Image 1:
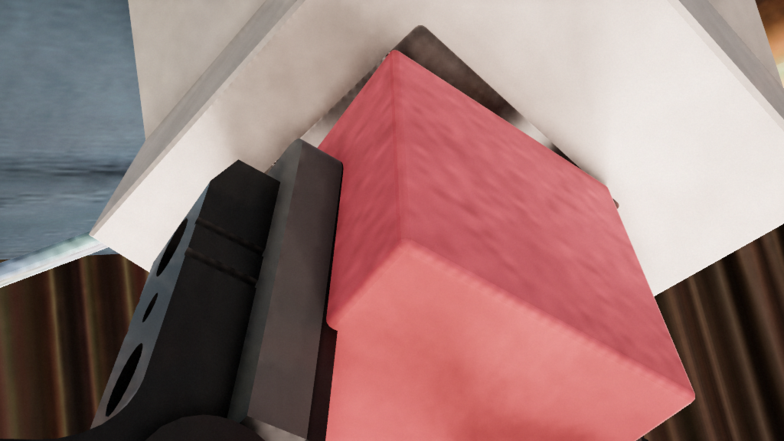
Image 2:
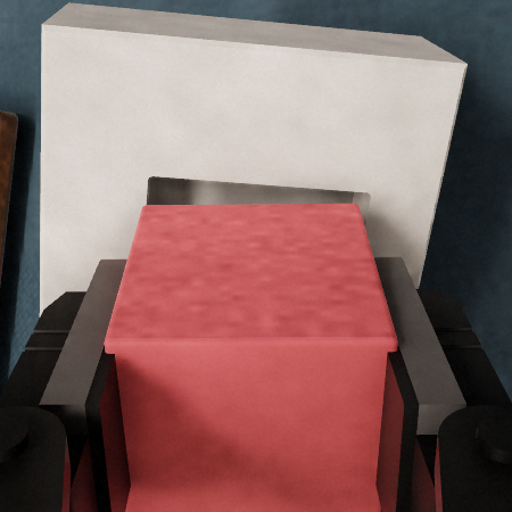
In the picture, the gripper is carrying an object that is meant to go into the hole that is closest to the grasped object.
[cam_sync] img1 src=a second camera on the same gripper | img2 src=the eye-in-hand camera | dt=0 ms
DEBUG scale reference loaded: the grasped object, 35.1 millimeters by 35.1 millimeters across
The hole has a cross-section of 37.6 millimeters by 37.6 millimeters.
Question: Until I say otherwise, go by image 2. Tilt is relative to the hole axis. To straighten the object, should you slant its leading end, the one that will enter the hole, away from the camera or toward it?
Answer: away

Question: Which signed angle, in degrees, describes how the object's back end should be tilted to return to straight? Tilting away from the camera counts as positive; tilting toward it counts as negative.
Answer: -4.5°

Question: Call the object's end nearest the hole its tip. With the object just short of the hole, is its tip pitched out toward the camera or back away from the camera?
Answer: Out toward the camera

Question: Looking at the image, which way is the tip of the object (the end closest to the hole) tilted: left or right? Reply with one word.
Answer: right

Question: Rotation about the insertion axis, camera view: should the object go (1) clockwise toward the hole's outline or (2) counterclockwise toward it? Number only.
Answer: 1

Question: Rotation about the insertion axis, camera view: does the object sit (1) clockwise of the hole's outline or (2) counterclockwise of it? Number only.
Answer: 2

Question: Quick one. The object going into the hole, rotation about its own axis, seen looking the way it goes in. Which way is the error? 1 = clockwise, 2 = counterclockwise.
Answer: 2
